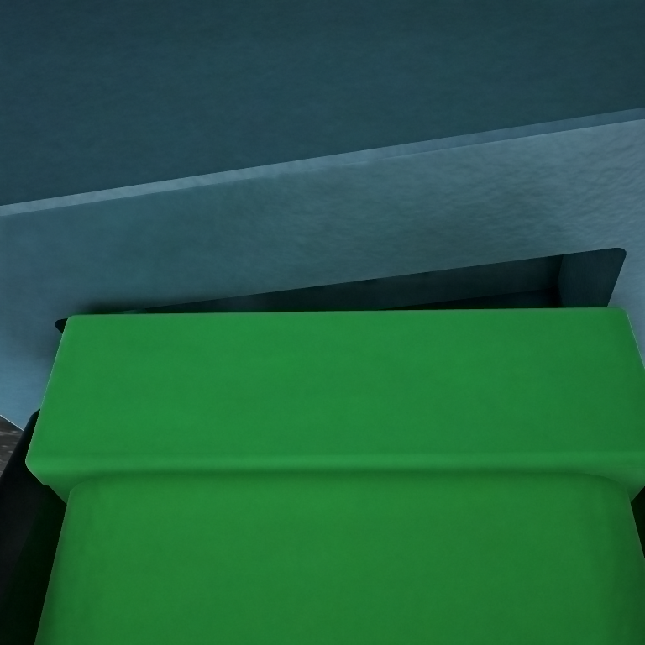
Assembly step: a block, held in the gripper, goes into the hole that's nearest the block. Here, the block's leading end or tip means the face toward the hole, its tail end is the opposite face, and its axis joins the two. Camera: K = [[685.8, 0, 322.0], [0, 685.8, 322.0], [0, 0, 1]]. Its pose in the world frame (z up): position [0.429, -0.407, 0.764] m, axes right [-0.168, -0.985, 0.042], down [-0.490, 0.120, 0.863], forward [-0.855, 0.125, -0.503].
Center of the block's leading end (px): (344, 381)
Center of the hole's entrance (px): (345, 354)
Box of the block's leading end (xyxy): [63, 305, 630, 436]
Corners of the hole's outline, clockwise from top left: (49, 320), (629, 245), (579, 381), (158, 426)
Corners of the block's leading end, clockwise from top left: (63, 313), (630, 305), (560, 433), (135, 436)
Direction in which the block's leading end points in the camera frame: [0.01, -0.82, 0.58]
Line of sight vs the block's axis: 60°
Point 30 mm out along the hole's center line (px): (360, 587)
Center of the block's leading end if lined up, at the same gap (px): (347, 387)
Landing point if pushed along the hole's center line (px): (342, 347)
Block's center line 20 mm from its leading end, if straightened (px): (354, 538)
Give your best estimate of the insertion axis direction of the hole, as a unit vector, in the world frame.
[0.00, 0.00, -1.00]
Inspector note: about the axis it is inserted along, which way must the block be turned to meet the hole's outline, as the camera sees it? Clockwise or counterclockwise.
counterclockwise
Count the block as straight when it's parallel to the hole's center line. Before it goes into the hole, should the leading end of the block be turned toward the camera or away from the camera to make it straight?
toward
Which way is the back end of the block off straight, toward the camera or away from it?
Toward the camera, by 5°.
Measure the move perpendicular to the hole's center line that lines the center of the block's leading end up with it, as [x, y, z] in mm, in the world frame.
[-2.0, -0.2, 0.0]
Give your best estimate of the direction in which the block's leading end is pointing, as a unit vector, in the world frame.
[-0.10, -0.04, -0.99]
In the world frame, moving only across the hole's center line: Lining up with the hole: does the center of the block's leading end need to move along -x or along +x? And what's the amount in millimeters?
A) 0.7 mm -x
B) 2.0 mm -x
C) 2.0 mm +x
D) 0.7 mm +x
B
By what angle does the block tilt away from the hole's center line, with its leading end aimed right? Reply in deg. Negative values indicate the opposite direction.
3
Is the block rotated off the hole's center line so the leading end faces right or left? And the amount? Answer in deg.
3° right
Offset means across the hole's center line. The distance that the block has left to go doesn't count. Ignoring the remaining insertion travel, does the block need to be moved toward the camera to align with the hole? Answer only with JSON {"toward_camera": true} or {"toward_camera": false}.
{"toward_camera": false}
